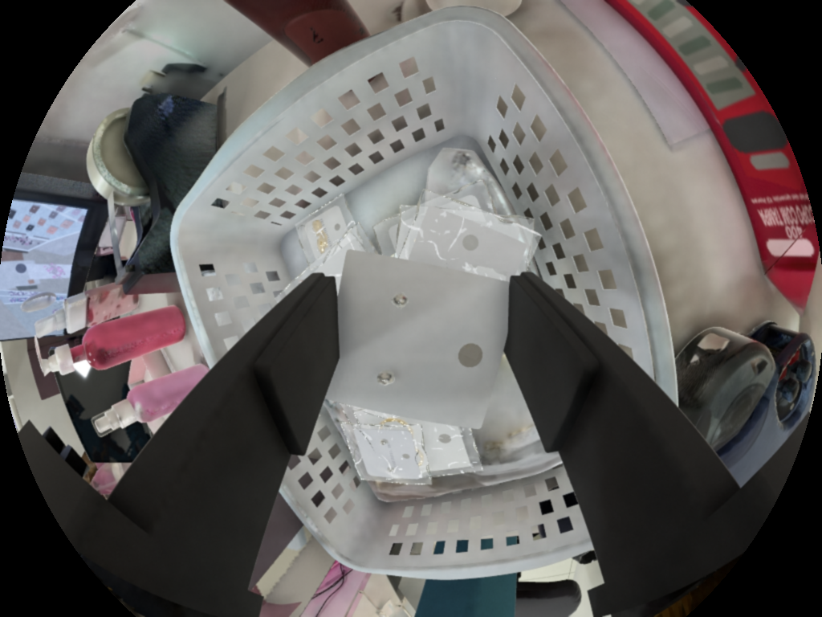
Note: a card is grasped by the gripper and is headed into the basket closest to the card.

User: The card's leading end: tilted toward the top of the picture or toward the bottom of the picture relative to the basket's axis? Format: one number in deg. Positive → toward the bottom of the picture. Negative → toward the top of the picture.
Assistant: 5

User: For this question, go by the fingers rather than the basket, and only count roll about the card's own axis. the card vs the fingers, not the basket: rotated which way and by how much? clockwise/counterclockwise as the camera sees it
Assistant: clockwise, 12°

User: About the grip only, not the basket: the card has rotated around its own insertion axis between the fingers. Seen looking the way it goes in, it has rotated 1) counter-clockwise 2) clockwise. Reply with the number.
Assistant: 2

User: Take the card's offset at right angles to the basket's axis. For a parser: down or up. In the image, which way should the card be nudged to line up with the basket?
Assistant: down

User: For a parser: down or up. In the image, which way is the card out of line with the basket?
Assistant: up

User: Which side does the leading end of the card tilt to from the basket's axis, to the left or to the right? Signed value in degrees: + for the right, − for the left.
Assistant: -13

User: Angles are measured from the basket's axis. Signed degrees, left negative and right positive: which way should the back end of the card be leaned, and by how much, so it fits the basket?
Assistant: -13°

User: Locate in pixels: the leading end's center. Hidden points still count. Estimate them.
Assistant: (417, 344)

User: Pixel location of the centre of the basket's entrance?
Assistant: (387, 385)

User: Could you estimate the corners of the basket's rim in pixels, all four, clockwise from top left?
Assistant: (176, 227), (473, 14), (651, 514), (348, 563)

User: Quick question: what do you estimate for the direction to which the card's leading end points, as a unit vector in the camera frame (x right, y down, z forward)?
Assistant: [0.03, -0.08, 1.00]

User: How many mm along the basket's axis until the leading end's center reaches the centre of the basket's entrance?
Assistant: 12.0 mm

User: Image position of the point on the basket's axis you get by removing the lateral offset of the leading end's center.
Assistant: (374, 400)

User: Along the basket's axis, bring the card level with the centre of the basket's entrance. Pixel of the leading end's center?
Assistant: (426, 333)
